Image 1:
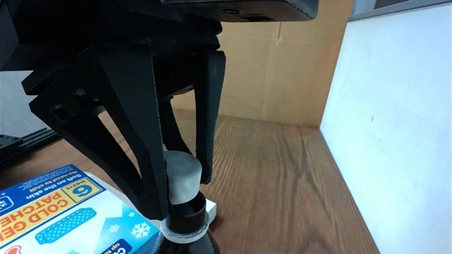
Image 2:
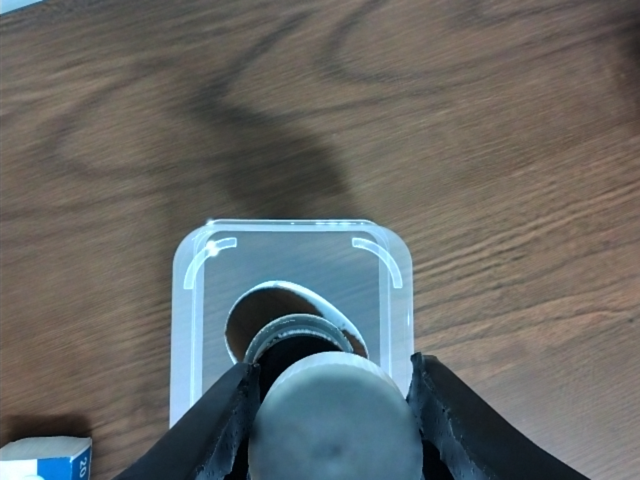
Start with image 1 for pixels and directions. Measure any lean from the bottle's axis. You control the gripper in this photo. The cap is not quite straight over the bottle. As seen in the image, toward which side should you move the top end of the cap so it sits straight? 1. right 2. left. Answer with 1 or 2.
2
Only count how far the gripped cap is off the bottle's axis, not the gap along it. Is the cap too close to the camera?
Yes.
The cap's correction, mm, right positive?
8 mm
